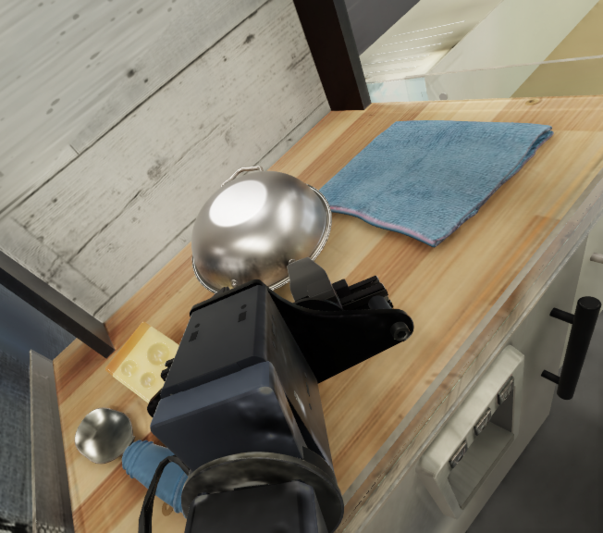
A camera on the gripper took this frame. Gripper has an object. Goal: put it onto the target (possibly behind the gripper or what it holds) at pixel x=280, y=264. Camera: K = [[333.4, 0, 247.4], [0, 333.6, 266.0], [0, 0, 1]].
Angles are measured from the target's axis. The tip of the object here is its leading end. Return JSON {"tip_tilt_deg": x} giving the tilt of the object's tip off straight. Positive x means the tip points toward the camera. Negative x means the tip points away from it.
{"tip_tilt_deg": -7}
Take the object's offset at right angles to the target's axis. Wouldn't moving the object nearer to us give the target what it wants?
No
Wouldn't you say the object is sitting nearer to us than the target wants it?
Yes
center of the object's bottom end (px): (260, 232)
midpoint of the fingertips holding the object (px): (268, 291)
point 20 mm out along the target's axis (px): (268, 245)
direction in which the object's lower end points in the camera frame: [0.42, 0.57, 0.70]
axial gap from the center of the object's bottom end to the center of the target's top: 34 mm
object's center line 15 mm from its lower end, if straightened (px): (249, 215)
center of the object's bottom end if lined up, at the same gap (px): (258, 231)
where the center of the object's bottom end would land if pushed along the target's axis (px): (282, 265)
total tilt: 7°
